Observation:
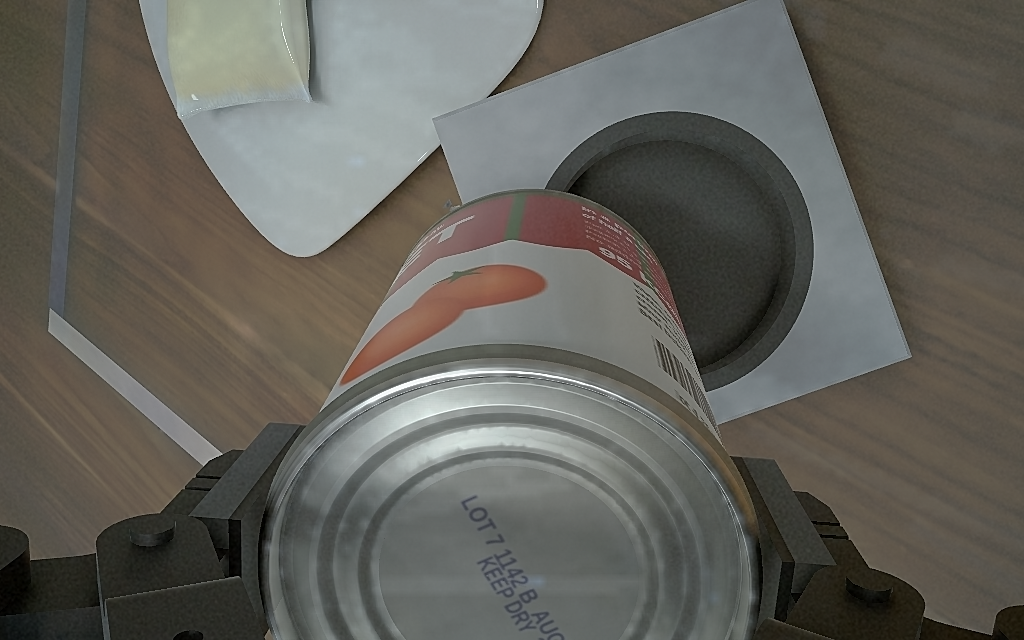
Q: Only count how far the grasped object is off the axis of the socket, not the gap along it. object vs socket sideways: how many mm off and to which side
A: 37.0 mm, left
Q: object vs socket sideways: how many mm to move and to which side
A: 37.0 mm, right
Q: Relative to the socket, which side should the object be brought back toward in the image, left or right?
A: Right
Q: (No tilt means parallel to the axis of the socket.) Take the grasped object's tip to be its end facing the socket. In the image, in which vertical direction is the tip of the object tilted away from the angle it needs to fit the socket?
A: Up
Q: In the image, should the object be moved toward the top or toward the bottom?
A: Top
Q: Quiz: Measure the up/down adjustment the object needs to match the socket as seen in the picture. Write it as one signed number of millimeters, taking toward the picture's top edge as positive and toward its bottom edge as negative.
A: +19.8 mm
